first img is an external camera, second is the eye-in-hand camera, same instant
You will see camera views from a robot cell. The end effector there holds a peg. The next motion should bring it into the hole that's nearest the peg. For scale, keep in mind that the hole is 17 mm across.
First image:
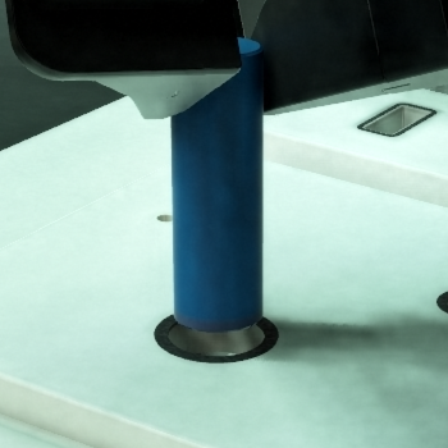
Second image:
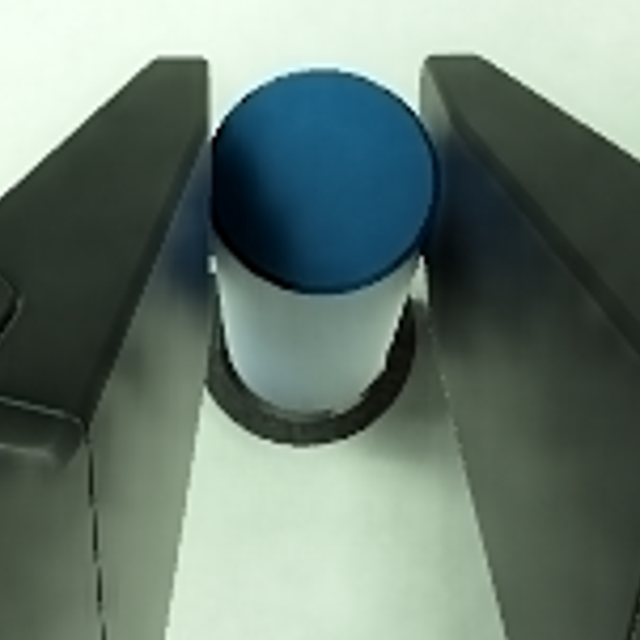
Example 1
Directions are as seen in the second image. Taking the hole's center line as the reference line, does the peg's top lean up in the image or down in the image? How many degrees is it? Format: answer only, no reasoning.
up, 5°

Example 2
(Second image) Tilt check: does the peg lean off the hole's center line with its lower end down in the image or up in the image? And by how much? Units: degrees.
down, 5°
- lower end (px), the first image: (218, 317)
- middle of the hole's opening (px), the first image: (216, 333)
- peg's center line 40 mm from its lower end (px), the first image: (216, 97)
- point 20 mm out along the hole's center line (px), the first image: (218, 230)
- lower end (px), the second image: (307, 332)
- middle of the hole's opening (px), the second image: (304, 335)
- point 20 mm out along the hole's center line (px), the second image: (308, 307)
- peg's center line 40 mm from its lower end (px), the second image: (318, 215)
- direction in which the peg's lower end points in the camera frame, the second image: [0.03, 0.45, 0.89]
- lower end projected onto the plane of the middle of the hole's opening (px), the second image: (307, 336)
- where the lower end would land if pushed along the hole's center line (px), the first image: (218, 333)

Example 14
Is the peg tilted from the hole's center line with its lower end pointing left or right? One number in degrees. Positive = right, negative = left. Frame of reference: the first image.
1

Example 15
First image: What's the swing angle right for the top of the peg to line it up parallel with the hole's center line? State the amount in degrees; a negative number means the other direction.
1
